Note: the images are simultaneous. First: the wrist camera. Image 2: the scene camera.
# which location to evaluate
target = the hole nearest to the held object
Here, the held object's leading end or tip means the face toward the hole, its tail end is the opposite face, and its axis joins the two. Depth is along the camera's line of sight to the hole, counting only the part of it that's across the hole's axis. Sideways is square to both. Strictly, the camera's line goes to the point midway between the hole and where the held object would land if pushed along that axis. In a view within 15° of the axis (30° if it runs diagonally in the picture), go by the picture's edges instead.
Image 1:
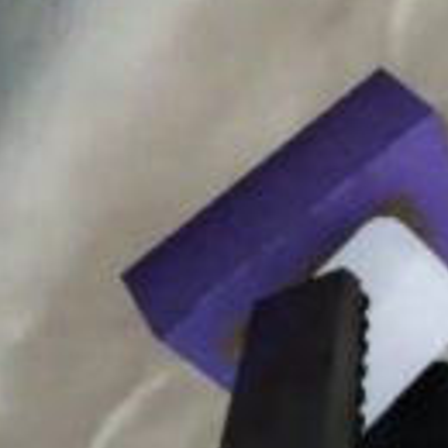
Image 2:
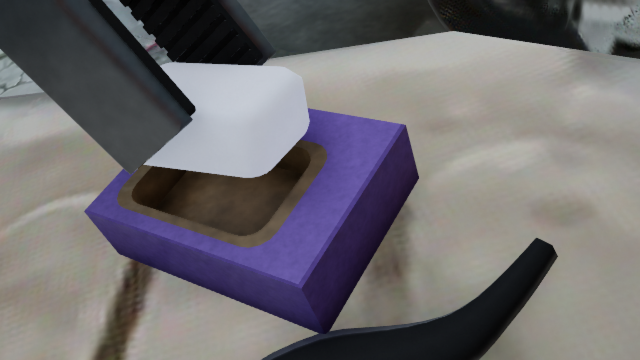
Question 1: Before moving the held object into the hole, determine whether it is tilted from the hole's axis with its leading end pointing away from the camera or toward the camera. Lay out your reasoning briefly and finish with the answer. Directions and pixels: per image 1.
Leading end at [344, 310]
10 mm back along its center line: [366, 339]
If it were straight, that would be at [373, 346]
The difference has a component of 7.2 px toward the camera
At about 2.66 px/mm, that's 7.2 / 2.66 = 2.7 mm
Its tail end leans asin(2.7 / 10) = 16° that way, so its leading end points away from the camera
Answer: Away
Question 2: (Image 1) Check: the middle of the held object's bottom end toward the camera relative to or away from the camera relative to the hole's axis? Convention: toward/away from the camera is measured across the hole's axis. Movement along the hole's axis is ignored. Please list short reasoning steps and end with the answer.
Image 1: leading end at [344, 310], hole at [336, 298]
Image 2: leading end at [217, 146], hole at [218, 175]
Let g be the gap along the axis, d the offset away from image 1's camera, and s the offset to the right in image 1
s ≈ -0.3 mm
In image 1 it looks 2.8 mm out along the axis: 0.84 g + 0.55 d = 2.8
In image 2 it looks 6.0 mm out along the axis: 0.78 g - 0.34 d - 0.52 s = 6.0
Solving: g = 5.8 mm, d = -3.8 mm
Answer: Toward
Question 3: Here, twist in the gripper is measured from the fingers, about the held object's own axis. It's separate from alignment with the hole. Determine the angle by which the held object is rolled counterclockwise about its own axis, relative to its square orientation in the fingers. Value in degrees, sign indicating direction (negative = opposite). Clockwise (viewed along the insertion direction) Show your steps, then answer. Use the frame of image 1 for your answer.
Across its leading end, its midline runs from [275, 381] to [413, 240]
Square in the fingers, that would run from [276, 382] to [412, 239]
So it's rolled about 1° clockwise
Answer: -1
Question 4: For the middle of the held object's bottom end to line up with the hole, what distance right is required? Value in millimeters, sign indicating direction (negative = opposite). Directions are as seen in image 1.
+0.3
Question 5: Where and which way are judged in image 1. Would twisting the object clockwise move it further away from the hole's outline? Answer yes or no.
No
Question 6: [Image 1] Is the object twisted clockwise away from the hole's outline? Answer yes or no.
No
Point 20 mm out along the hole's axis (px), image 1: [392, 368]
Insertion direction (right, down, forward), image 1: [-0.54, -0.54, 0.64]
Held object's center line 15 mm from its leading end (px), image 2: [201, 86]
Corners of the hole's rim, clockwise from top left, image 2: [189, 124], [319, 151], [254, 241], [123, 198]
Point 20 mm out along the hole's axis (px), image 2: [182, 111]
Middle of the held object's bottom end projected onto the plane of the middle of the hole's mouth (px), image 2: [226, 164]
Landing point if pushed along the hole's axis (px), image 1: [328, 291]
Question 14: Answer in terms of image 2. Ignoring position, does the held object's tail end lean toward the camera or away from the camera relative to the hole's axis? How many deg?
Away, 10 degrees
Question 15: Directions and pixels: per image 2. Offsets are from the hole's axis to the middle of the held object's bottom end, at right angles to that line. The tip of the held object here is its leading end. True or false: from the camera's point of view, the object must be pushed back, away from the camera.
False
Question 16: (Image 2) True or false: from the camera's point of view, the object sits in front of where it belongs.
False
